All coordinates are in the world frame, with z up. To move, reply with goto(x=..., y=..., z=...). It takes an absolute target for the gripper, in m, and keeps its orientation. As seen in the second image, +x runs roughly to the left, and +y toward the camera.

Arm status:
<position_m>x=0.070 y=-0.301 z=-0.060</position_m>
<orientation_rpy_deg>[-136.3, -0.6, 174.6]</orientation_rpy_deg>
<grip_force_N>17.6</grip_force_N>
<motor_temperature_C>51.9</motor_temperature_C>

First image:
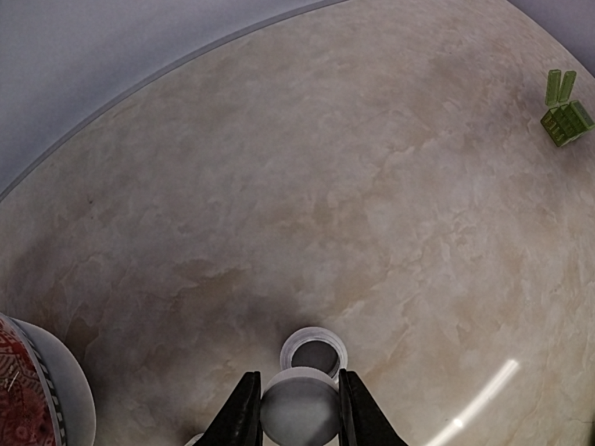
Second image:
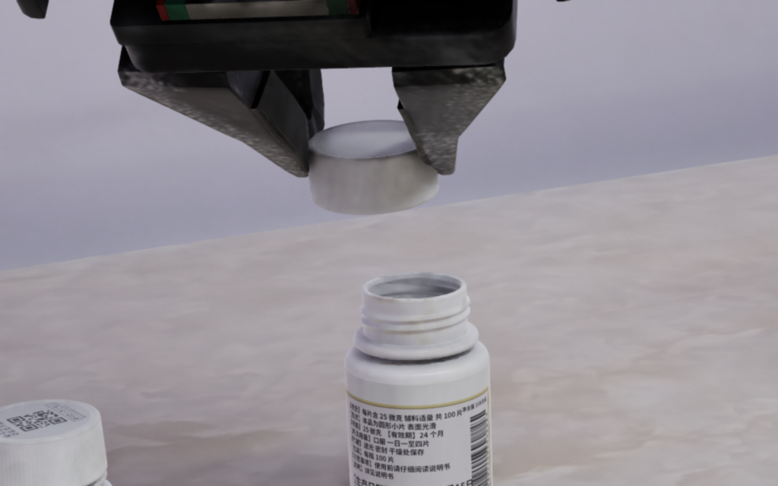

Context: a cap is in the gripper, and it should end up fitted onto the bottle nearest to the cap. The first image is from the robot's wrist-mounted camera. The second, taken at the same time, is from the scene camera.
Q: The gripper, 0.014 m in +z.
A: goto(x=0.070, y=-0.301, z=-0.046)
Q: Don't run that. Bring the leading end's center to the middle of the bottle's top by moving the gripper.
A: goto(x=0.062, y=-0.312, z=-0.085)
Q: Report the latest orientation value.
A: [-136.3, -0.6, 174.6]
